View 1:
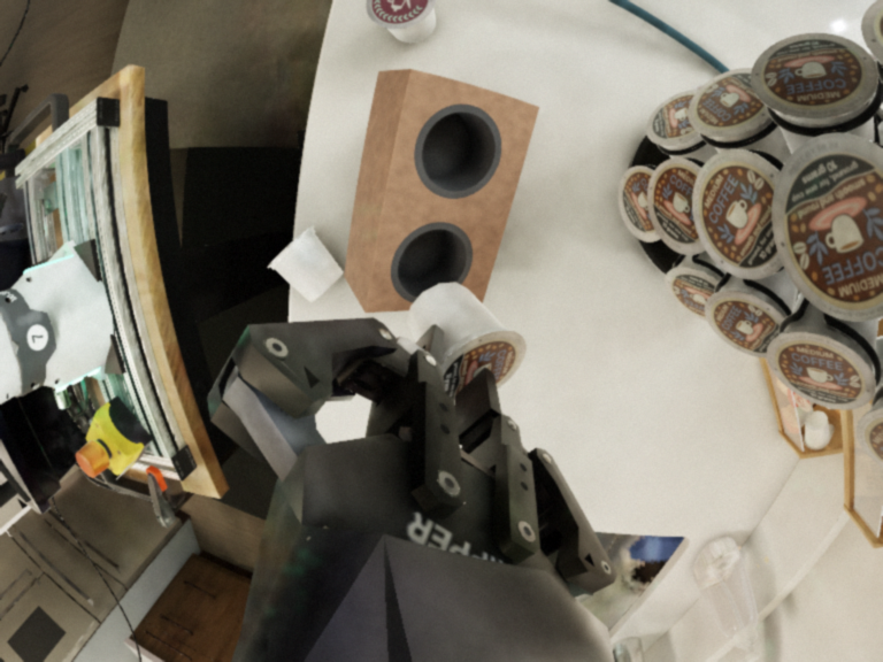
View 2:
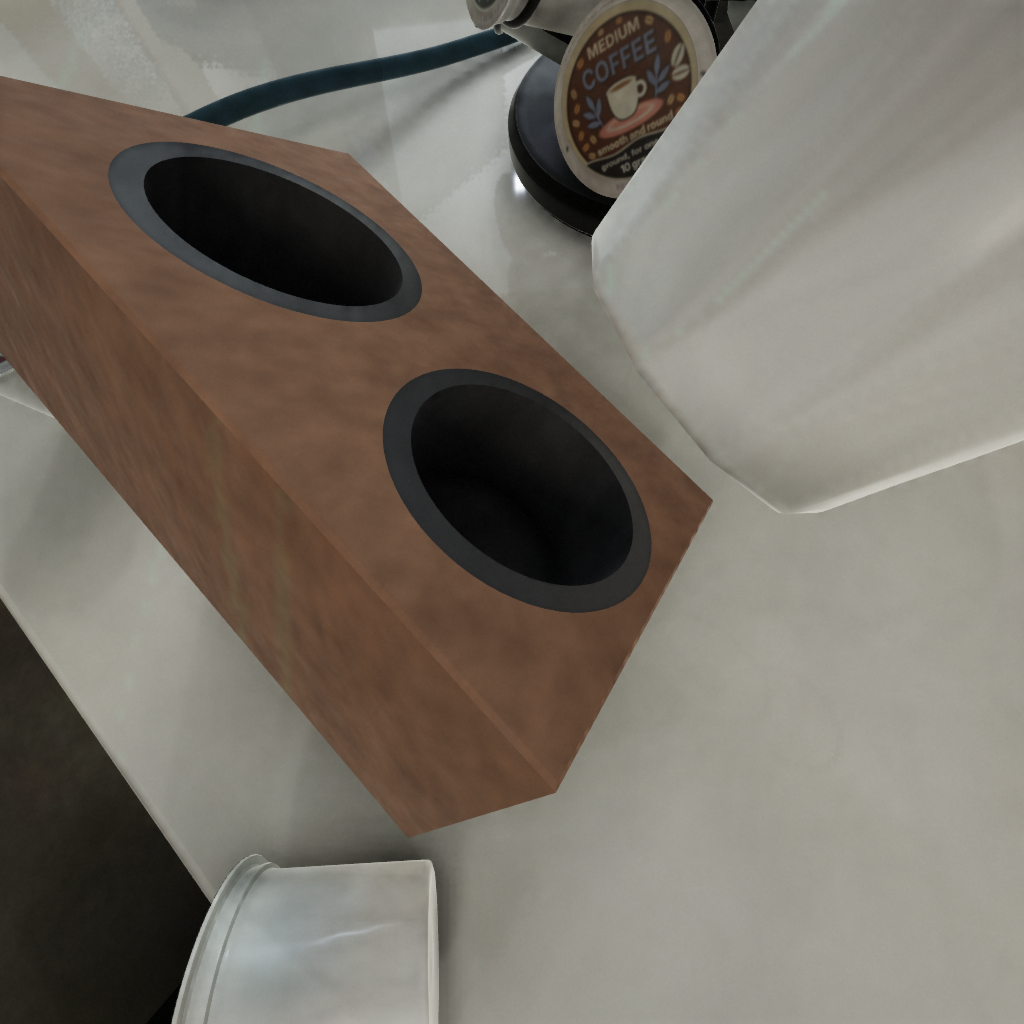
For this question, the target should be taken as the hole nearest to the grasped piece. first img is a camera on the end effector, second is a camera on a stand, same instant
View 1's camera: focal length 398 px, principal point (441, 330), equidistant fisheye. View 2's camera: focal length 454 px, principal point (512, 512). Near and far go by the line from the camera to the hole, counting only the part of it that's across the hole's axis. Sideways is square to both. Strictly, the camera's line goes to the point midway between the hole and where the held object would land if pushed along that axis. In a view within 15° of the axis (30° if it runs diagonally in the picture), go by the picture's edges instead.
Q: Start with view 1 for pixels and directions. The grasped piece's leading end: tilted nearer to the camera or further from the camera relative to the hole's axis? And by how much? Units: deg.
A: Nearer, 6 deg

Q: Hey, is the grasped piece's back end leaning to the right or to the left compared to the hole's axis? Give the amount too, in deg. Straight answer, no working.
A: Left, 6 deg

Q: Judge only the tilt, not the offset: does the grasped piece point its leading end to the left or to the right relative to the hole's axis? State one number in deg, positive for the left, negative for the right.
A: -6

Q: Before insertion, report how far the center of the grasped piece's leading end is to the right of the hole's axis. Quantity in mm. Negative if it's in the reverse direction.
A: -15.0

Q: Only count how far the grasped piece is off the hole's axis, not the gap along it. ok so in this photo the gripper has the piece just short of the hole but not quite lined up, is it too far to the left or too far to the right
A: too far to the left

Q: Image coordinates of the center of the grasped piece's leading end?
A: (439, 309)

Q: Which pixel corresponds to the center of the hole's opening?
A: (433, 264)

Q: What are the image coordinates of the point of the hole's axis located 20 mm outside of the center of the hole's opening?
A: (448, 279)

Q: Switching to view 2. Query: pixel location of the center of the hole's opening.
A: (532, 473)

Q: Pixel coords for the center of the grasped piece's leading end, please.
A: (707, 371)

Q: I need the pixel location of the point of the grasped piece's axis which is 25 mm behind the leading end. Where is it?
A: (1004, 143)

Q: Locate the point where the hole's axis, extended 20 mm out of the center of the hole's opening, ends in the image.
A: (599, 390)

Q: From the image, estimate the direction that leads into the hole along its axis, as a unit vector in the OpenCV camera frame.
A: [-0.48, 0.58, 0.66]

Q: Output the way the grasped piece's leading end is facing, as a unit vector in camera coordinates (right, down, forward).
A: [-0.59, 0.47, 0.66]

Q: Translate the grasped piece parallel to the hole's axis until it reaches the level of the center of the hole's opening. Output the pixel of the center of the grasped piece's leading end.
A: (541, 541)

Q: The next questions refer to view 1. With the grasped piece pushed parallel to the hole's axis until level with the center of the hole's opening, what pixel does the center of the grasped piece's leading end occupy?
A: (413, 280)

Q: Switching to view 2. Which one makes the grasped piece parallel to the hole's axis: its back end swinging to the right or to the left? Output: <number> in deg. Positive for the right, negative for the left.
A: -9

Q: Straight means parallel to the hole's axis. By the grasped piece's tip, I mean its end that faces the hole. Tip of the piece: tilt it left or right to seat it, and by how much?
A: Right by 9°
